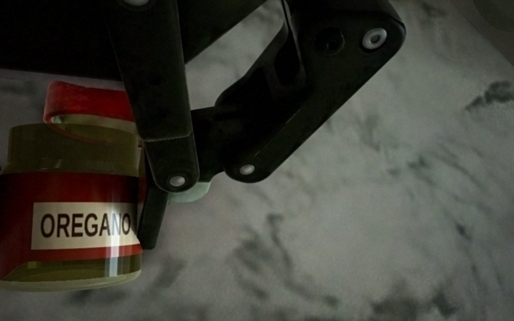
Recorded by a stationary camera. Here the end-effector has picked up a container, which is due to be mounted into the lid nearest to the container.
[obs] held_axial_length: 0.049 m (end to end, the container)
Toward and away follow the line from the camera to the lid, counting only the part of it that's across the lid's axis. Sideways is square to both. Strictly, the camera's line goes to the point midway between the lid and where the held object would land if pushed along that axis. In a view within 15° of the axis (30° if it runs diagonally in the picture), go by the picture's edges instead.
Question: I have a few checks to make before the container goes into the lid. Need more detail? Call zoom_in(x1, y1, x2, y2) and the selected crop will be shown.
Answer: zoom_in(0, 21, 300, 321)
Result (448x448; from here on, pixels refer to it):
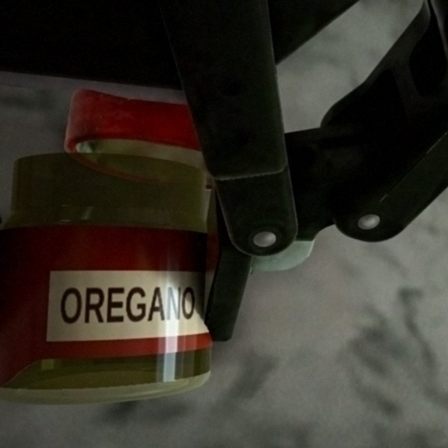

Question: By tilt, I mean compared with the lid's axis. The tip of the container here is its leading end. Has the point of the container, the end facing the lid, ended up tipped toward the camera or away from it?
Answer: Toward the camera

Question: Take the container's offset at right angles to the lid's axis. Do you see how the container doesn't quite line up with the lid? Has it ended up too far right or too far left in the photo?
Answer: It's ended up too far left.

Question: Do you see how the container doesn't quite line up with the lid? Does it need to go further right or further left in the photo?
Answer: It needs to go further right.

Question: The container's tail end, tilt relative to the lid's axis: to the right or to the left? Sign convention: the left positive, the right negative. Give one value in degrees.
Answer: -7

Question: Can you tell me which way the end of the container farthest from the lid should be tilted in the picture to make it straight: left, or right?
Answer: Left

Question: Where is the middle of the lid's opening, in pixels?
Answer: (165,166)

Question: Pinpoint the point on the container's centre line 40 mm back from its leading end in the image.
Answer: (107,350)

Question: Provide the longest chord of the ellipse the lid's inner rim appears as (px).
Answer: 183 px

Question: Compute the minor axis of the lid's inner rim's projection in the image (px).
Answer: 42 px

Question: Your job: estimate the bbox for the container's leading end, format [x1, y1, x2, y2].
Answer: [13, 151, 206, 186]

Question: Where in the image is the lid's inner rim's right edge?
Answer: (250,181)

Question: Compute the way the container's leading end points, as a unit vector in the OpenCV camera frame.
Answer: [-0.02, -0.99, 0.13]

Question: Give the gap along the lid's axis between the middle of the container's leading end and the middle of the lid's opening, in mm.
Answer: 3.3 mm

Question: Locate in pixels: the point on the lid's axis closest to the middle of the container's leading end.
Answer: (163,180)

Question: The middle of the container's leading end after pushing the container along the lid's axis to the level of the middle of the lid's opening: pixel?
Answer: (117,157)
